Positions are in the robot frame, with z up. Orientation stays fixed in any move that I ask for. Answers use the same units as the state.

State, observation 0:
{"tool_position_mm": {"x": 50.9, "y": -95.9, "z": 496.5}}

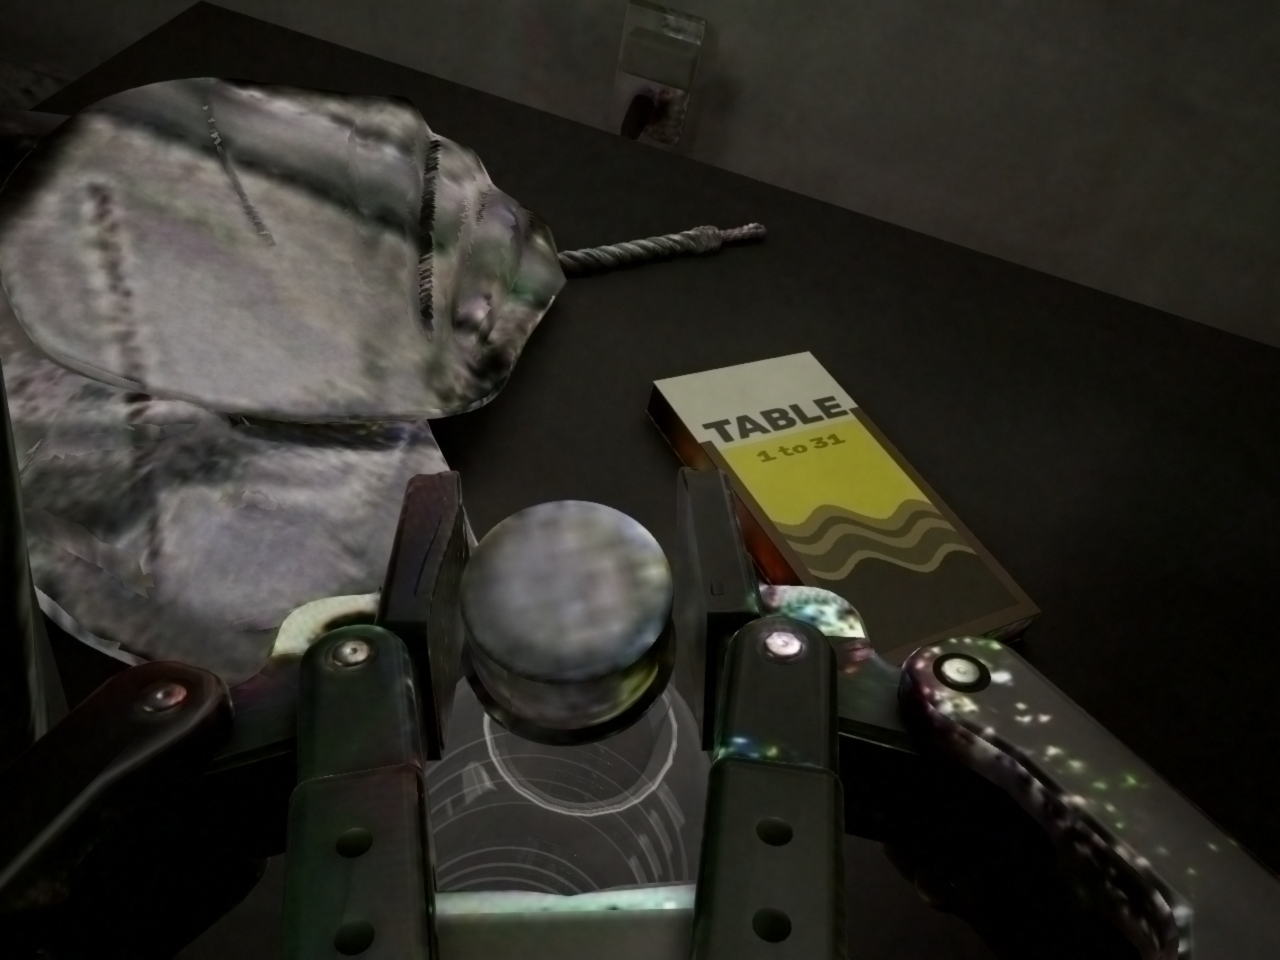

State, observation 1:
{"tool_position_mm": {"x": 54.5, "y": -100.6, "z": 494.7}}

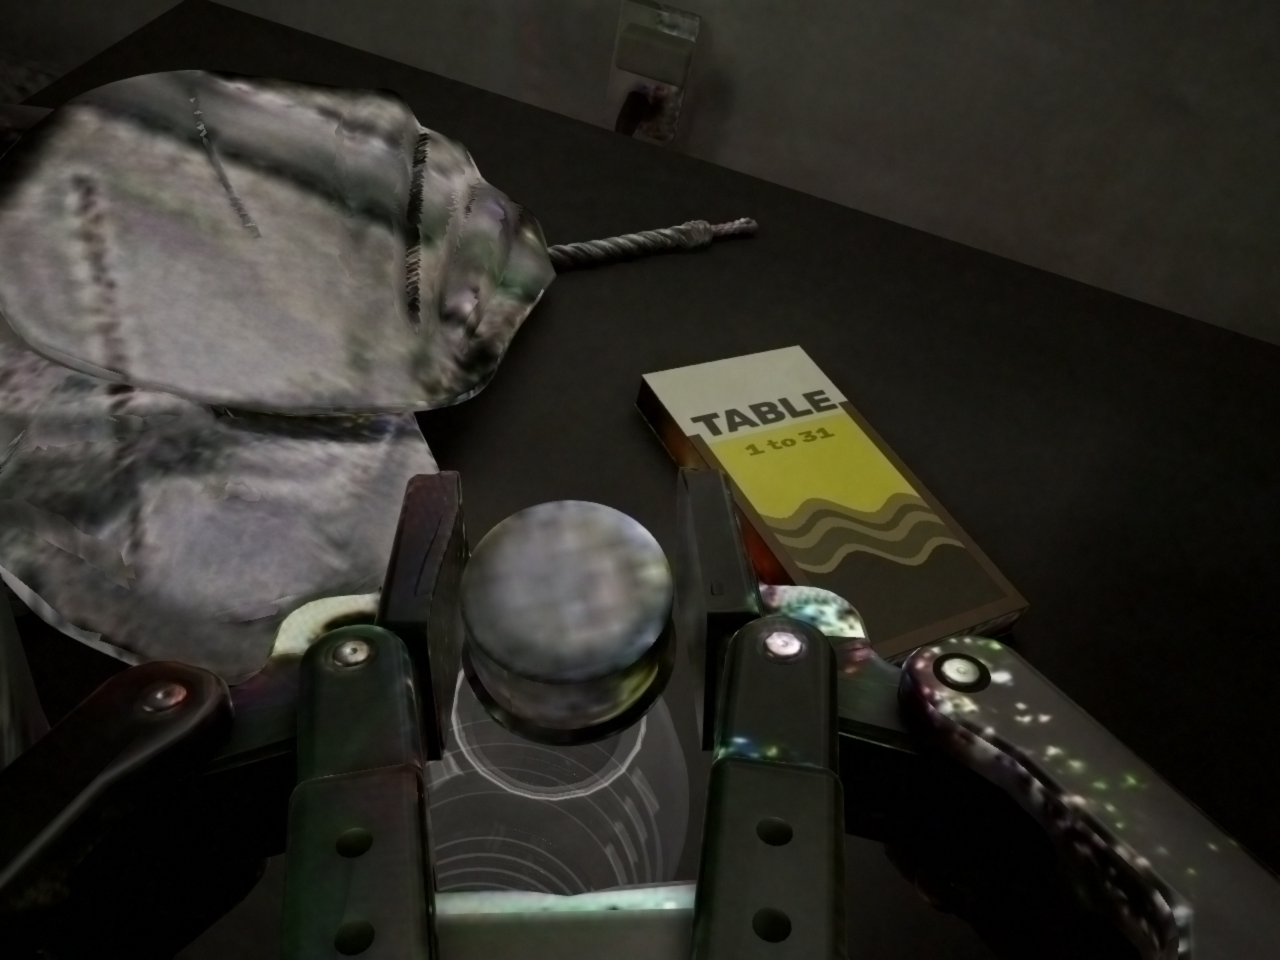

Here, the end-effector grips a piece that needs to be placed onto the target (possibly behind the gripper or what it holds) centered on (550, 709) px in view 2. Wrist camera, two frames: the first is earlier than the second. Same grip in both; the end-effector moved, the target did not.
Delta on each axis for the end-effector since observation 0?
{"x": 3.6, "y": -4.7, "z": -1.8}
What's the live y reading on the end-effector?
-100.6 mm
